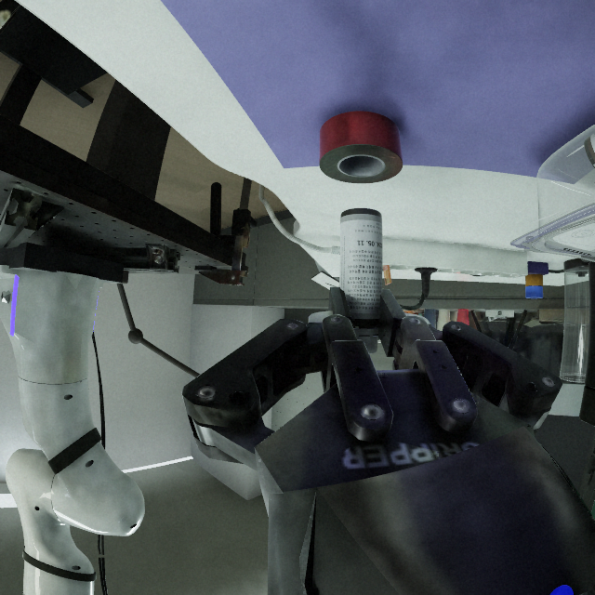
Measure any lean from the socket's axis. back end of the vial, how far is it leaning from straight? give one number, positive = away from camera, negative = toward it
+4°
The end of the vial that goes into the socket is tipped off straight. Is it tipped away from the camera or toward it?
toward
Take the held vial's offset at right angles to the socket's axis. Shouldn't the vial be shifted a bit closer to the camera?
No
